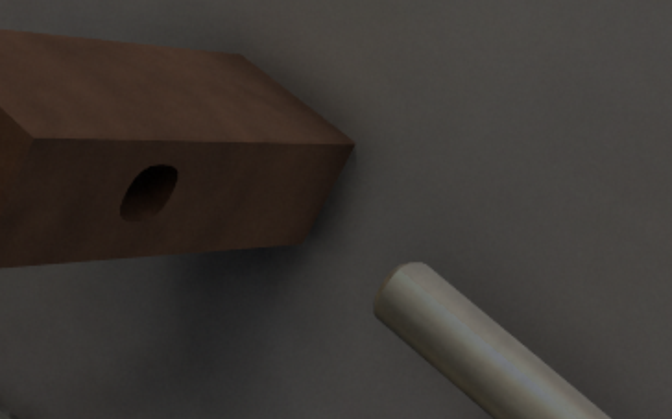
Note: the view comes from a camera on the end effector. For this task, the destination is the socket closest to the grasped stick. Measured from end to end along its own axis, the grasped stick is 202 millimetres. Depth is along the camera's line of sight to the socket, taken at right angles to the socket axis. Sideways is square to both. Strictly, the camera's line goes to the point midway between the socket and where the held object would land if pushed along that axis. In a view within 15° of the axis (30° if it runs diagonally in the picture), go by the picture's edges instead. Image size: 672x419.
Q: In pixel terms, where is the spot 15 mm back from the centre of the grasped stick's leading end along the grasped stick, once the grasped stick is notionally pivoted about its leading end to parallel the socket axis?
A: [511, 382]
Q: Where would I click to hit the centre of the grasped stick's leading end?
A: [394, 285]
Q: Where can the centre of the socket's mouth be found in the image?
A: [149, 193]
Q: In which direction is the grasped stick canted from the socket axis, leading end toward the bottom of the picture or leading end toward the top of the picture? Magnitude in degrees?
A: 0°
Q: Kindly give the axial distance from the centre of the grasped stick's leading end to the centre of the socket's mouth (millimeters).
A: 29.1 mm
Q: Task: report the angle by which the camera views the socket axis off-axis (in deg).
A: 56°
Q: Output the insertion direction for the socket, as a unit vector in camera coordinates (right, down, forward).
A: [-0.67, -0.54, 0.52]
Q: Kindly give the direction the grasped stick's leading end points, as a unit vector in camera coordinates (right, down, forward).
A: [-0.66, -0.53, 0.53]
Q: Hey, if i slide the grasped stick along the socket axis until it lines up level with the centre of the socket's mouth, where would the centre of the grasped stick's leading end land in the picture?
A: [204, 126]
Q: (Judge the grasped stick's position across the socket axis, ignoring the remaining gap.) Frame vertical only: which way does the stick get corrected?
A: Toward the bottom
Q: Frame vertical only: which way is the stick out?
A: Toward the top
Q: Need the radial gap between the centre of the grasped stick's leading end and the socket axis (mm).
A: 9.3 mm
